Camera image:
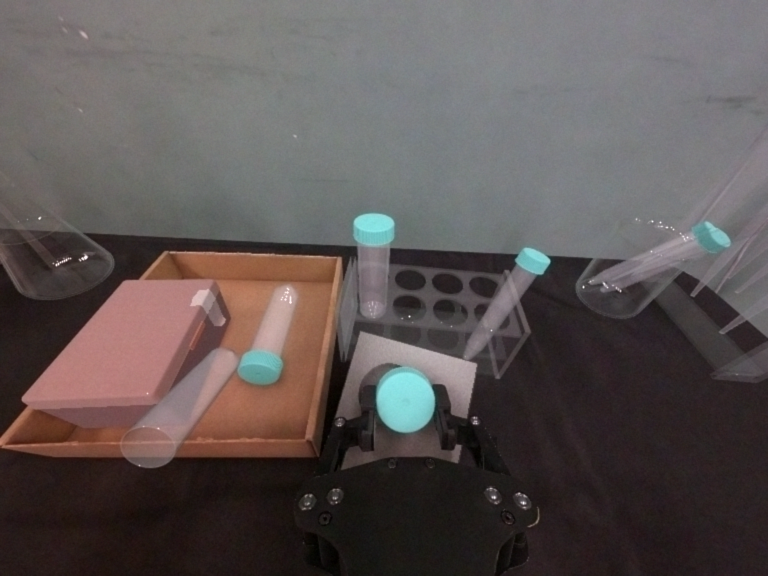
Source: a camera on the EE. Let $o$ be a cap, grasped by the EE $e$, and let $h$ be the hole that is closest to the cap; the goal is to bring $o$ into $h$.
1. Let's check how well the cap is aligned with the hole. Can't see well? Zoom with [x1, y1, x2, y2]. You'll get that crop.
[330, 310, 480, 460]
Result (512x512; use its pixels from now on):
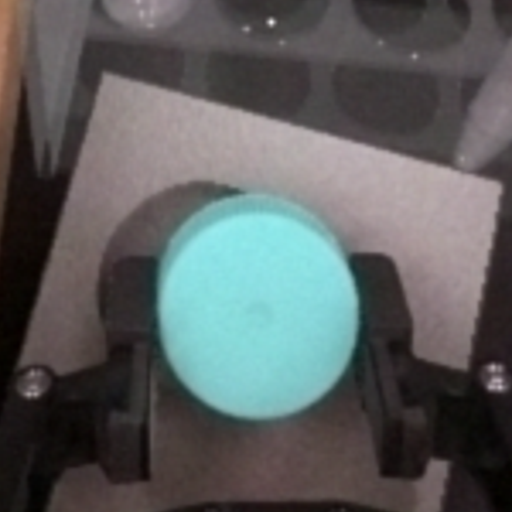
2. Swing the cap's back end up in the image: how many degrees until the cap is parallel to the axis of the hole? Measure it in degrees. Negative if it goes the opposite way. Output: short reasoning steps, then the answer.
Leading end at (253, 293)
10 mm back along its center line: (257, 311)
If it were straight, that would be at (258, 303)
The difference has a component of 8.0 px down in the image
At about 6.24 px/mm, that's 8.0 / 6.24 = 1.3 mm
Its back end leans asin(1.3 / 10) = 7° that way, so its leading end points up in the image
Answer: +7
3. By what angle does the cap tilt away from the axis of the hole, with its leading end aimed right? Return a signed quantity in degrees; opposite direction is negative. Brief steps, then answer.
Leading end at (253, 293)
10 mm back along its center line: (257, 311)
If it were straight, that would be at (258, 303)
The difference has a component of 1.1 px left
At about 5.87 px/mm, that's 1.1 / 5.87 = 0.2 mm
Its back end leans asin(0.2 / 10) = 1° that way, so its leading end points right
Answer: +1
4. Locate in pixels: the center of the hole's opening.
(201, 289)
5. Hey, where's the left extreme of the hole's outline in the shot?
(97, 289)
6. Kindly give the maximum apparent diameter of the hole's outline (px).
221 px
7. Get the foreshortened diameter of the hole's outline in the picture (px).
207 px
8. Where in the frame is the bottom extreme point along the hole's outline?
(201, 402)
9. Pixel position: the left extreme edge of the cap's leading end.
(156, 293)
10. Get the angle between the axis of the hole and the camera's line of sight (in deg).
9°
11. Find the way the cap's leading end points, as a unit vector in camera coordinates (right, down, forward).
[0.00, 0.09, 1.00]
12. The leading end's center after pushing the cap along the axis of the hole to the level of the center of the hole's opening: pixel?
(248, 283)
